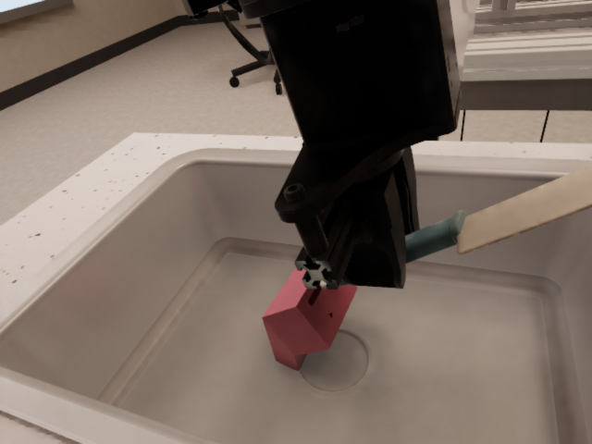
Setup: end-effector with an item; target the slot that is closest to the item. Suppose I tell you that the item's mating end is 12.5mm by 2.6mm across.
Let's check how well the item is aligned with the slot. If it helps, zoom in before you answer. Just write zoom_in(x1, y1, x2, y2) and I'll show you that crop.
zoom_in(280, 240, 380, 340)
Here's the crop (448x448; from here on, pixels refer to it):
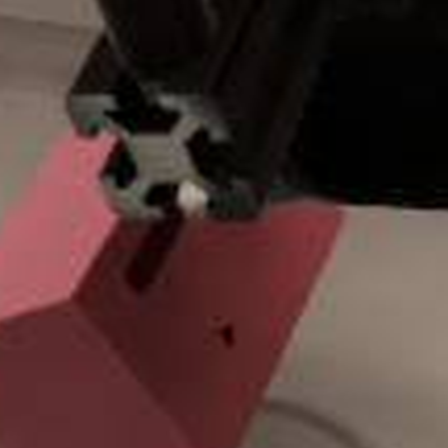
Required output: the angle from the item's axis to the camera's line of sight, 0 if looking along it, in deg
49.4°
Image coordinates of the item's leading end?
(188, 191)
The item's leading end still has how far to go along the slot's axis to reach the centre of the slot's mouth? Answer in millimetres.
6.4 mm
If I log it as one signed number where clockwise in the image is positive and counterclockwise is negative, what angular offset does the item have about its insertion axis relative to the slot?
5.5°
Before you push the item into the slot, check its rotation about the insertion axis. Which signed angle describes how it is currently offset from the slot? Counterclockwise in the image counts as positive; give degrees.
-5.5°
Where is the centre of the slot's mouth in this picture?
(156, 245)
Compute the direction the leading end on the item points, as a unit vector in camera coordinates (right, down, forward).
[-0.67, 0.37, 0.65]
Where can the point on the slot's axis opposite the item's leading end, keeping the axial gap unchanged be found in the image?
(201, 231)
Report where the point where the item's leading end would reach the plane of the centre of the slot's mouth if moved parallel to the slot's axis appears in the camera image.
(144, 206)
